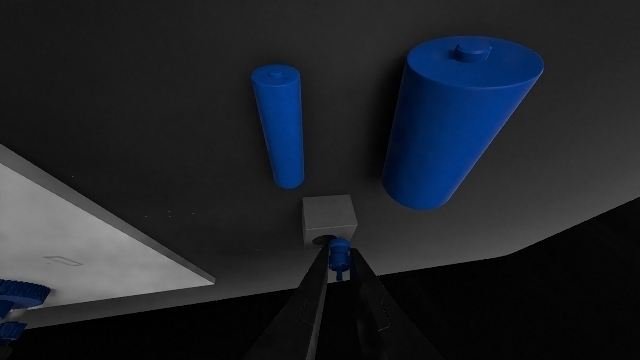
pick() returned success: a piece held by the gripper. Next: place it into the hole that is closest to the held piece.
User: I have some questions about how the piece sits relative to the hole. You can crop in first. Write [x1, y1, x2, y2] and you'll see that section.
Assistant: [280, 200, 380, 300]
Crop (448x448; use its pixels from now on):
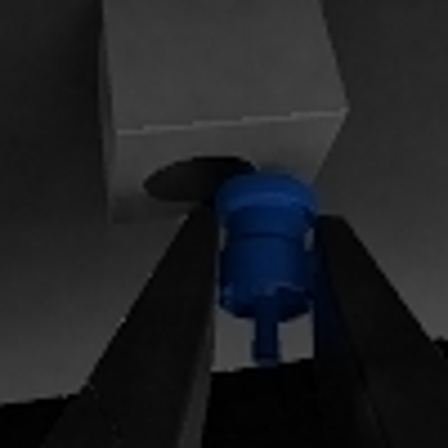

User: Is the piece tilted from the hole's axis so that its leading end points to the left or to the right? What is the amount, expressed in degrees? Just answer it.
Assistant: 11° right

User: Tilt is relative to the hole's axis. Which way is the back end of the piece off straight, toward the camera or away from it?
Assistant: Toward the camera, by 8°.

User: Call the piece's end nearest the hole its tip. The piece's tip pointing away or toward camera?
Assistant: away

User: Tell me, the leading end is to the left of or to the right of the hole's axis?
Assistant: Right
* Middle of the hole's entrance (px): (199, 179)
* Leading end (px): (266, 197)
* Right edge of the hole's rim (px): (255, 169)
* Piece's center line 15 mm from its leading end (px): (266, 303)
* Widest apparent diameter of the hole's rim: 114 px
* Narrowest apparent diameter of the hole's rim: 43 px
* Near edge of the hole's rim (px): (194, 157)
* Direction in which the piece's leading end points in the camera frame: [0.07, -0.70, 0.71]
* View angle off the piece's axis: 63°
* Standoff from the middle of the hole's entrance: 4.3 mm
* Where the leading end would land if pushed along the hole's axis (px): (260, 168)
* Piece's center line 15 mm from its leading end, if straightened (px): (288, 306)
